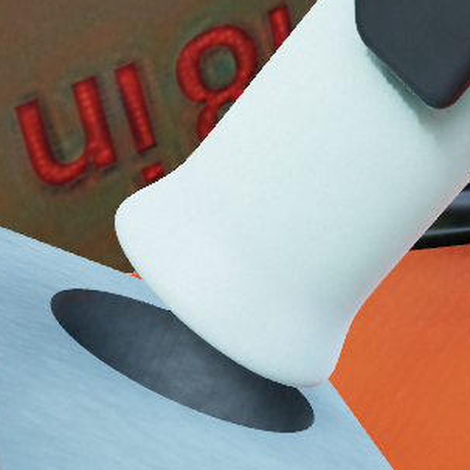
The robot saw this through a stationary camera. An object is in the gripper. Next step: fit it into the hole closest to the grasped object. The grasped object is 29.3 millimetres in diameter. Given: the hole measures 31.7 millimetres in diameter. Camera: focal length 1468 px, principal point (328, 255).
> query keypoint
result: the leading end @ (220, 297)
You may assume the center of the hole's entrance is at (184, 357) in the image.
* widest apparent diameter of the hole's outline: 289 px
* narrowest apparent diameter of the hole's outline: 81 px
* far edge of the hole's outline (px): (201, 324)
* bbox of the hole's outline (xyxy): [50, 288, 314, 432]
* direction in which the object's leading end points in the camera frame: [-0.63, 0.73, 0.25]
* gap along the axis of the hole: 8 mm
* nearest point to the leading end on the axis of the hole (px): (214, 295)
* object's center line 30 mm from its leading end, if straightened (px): (340, 48)
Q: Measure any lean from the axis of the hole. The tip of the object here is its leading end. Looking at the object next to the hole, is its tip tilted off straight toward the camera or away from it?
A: Its tip is tilted off away from the camera.
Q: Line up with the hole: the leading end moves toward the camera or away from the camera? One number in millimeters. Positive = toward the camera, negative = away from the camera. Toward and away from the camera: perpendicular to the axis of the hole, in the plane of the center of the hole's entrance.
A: 0
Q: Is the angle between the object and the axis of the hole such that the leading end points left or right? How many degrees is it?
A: left, 14°
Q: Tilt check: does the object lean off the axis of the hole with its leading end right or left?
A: left
